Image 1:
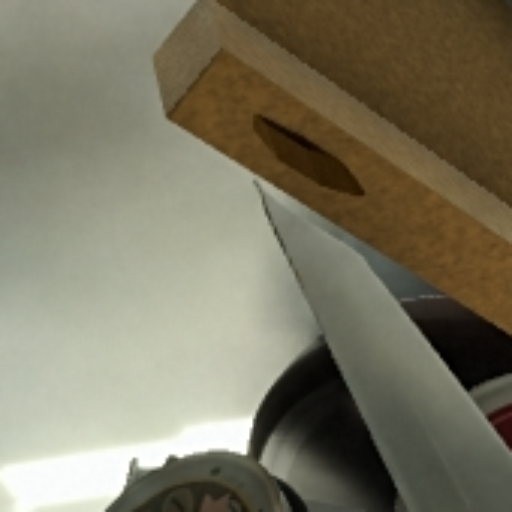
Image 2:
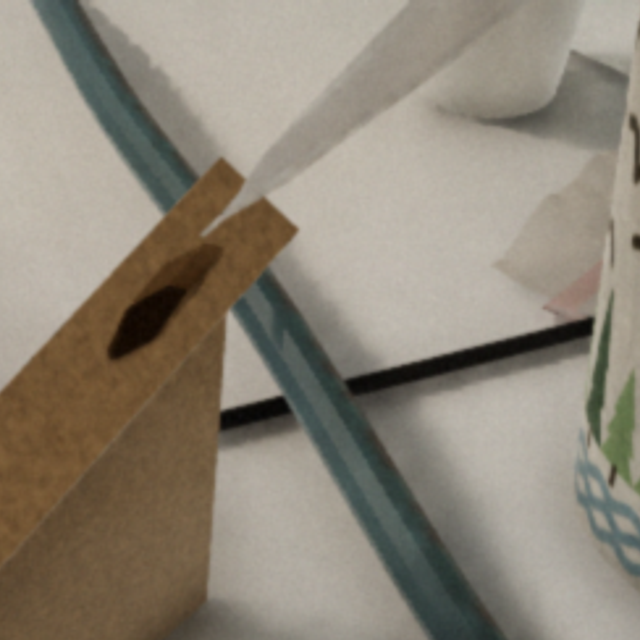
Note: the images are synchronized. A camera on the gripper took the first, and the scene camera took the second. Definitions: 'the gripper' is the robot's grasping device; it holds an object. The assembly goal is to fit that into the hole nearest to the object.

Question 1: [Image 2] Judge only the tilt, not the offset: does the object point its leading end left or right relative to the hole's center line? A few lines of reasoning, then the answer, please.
Leading end at x=258, y=176
20 mm back along its center line: x=360, y=86
If it were straight, that would be at x=347, y=73
The difference has a component of 13.4 px right
At about 12.64 px/mm, that's 13.4 / 12.64 = 1.1 mm
Its rear end leans asin(1.1 / 20) = 3° that way, so its leading end points left
So: Left
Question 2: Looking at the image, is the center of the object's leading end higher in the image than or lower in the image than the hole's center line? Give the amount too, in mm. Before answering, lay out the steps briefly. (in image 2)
Leading end at x=258, y=176, hole at x=163, y=297
Gap along the axis ≈ 24.6 mm
Pushed straight in, it lands at x=179, y=267
Its miss has a component of 31.8 px up in the image
Scale that way ≈ 9.32 px/mm
Offset = 31.8 / 9.32 = 3.4 mm
So: Higher, 3.4 mm
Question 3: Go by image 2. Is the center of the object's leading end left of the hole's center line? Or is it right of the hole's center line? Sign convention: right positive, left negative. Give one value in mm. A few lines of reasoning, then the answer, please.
Leading end at x=258, y=176, hole at x=163, y=297
Gap along the axis ≈ 24.6 mm
Pushed straight in, it lands at x=179, y=267
Its miss has a component of 15.7 px right
Scale that way ≈ 9.47 px/mm
Offset = 15.7 / 9.47 = 1.7 mm
So: +1.7
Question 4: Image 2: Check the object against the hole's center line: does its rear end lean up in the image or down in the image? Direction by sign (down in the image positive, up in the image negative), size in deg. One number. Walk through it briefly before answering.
Leading end at x=258, y=176
20 mm back along its center line: x=360, y=86
If it were straight, that would be at x=347, y=73
The difference has a component of 11.3 px down in the image
At about 12.5 px/mm, that's 11.3 / 12.5 = 0.9 mm
Its rear end leans asin(0.9 / 20) = 3° that way, so its leading end points up in the image
So: +3
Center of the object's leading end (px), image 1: x=307, y=223
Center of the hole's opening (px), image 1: x=308, y=159
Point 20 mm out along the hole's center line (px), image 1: x=332, y=218
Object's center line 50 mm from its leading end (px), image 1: x=411, y=408
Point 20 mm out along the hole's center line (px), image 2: x=223, y=229
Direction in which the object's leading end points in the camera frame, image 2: [-0.36, 0.14, 0.92]
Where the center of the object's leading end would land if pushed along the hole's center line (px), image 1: x=279, y=148
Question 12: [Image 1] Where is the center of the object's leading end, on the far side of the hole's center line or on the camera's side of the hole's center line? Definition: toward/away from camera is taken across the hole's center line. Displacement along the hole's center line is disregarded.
Camera's side
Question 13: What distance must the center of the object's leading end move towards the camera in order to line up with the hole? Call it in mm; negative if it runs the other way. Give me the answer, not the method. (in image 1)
-2.5
